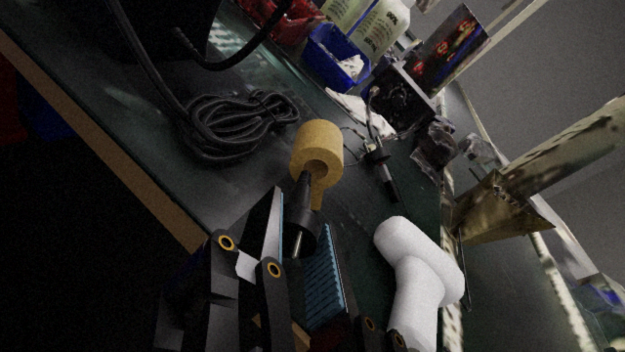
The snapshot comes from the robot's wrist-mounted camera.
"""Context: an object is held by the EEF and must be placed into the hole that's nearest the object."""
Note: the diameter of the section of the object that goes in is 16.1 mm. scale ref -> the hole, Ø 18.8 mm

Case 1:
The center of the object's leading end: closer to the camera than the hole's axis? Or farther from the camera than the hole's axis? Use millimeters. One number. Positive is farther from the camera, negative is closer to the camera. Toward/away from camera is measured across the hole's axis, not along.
+2
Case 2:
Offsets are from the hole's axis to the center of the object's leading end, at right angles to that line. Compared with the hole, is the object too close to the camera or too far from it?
Too far
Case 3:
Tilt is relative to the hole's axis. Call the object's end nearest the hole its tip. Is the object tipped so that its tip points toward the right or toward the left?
Its tip points toward the right.
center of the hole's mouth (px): (315, 169)
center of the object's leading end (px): (306, 172)
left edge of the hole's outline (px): (303, 167)
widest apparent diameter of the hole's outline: 26 px
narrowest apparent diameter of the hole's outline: 20 px
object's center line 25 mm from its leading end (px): (300, 194)
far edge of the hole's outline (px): (314, 179)
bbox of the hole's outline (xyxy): [303, 159, 328, 179]
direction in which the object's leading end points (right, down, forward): [0.13, -0.61, 0.78]
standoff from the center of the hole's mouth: 2 mm
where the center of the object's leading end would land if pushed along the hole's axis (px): (306, 170)
